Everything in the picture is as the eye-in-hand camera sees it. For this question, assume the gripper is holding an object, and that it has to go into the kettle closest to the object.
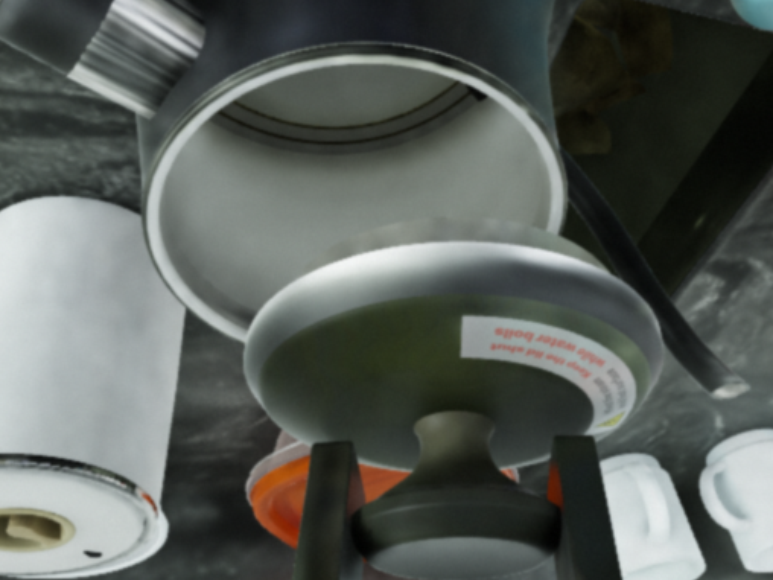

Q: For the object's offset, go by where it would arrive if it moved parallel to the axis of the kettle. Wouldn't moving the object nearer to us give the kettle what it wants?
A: Yes
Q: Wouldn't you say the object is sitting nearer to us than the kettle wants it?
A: No
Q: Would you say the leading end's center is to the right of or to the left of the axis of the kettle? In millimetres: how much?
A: 14.5 mm right
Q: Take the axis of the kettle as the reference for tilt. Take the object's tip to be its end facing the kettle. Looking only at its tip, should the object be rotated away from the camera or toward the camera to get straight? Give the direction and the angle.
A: Away from the camera, 7°
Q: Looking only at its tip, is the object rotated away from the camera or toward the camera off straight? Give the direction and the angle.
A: Toward the camera, 7°
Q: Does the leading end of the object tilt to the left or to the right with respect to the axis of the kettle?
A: Right
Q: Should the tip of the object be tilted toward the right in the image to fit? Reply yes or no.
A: no
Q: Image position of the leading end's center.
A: (451, 322)
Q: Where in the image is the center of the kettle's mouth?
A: (364, 239)
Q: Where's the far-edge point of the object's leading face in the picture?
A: (459, 395)
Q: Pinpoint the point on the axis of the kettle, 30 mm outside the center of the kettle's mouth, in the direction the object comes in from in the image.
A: (378, 364)
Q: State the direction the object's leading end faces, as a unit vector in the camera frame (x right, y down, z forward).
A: [-0.01, -0.82, 0.57]
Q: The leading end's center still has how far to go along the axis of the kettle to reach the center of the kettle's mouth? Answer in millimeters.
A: 8.0 mm
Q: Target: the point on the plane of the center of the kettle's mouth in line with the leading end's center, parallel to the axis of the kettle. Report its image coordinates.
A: (445, 293)
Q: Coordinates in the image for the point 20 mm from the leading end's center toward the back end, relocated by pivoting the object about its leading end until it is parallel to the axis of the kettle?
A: (468, 403)
